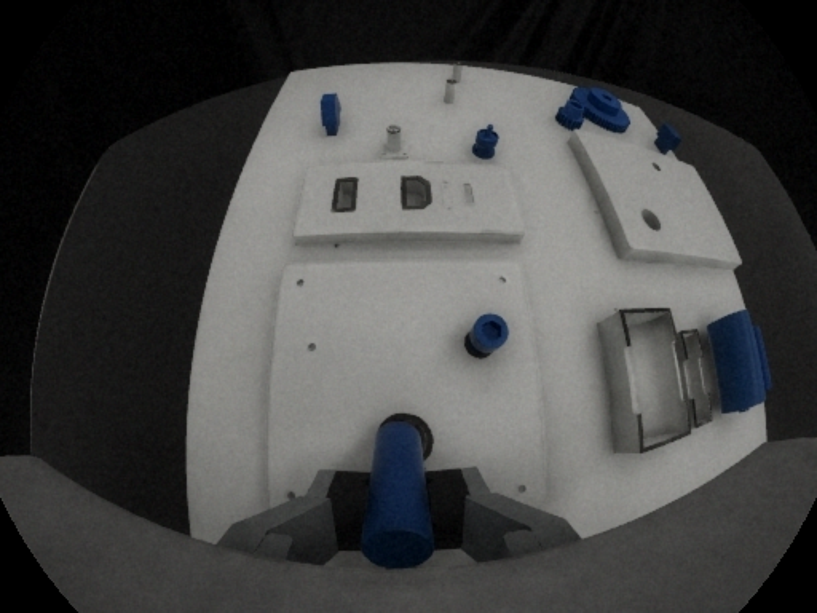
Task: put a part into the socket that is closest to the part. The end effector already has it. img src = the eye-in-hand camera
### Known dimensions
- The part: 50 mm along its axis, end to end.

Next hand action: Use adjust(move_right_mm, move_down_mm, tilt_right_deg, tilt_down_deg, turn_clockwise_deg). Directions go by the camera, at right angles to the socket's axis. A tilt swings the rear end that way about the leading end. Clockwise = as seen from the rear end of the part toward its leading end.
adjust(2.5, 1.0, 0, -28, 0)

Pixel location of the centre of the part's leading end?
(397, 440)

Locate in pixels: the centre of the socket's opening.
(404, 441)

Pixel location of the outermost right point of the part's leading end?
(420, 440)

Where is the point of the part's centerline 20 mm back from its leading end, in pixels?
(397, 474)

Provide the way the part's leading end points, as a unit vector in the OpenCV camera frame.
[-0.03, -0.12, 0.99]

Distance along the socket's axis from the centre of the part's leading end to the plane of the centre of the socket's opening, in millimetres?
Can't tell exactly from nearly end-on: roughly 6 to 19 mm. A look from the side would settle it.

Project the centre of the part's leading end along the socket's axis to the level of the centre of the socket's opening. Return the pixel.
(397, 439)

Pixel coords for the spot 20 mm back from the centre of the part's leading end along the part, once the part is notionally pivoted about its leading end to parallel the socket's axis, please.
(397, 443)

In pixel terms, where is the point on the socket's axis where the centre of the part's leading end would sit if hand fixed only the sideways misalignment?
(404, 443)
